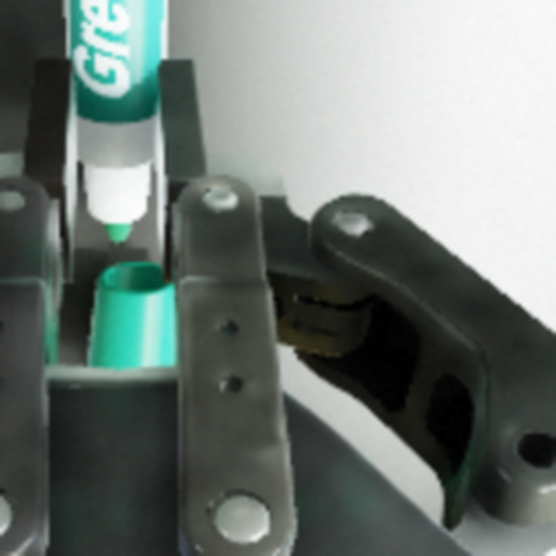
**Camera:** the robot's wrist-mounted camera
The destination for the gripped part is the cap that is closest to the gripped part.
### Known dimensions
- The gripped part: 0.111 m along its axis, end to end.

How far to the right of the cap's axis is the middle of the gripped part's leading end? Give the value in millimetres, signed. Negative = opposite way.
-4.0
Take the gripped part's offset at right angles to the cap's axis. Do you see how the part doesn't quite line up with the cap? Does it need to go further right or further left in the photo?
It needs to go further right.
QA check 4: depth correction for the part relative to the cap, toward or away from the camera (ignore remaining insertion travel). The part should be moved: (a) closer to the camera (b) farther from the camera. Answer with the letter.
b
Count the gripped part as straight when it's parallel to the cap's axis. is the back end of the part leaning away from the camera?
no
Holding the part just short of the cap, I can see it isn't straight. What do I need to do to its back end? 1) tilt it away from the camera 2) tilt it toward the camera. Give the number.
1
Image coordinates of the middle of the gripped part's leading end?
x=117, y=238
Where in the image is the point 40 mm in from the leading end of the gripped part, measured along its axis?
x=115, y=55
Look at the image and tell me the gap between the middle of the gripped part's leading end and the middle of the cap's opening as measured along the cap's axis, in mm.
10.4 mm
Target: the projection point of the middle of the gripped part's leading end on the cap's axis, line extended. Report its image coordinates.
x=137, y=231
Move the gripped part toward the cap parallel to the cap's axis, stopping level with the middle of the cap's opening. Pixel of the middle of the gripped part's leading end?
x=117, y=285
